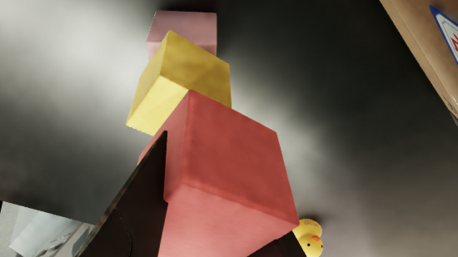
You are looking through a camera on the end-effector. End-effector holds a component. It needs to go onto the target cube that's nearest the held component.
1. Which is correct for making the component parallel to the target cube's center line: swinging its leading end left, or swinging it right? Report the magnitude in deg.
0°
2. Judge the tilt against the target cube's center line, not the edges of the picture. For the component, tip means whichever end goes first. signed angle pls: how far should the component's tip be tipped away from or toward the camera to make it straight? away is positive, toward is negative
-5°
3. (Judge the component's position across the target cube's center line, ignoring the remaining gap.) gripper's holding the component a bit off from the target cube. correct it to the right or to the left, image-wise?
to the left
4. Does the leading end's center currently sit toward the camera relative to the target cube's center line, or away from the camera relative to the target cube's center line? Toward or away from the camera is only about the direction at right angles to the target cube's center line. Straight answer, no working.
Toward
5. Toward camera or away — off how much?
13 mm toward the camera.
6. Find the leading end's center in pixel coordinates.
[206, 142]
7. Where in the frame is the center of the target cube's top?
[177, 118]
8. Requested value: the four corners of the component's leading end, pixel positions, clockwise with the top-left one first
[189, 85], [278, 131], [219, 184], [139, 153]
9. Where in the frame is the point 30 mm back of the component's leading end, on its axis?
[205, 221]
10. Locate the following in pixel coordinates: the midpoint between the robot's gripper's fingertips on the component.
[201, 158]
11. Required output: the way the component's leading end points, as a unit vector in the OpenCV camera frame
[-0.03, -0.65, 0.76]
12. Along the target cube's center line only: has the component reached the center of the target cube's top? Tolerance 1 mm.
No
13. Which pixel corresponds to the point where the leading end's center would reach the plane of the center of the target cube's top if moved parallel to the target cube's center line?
[207, 99]
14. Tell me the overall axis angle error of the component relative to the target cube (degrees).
5°
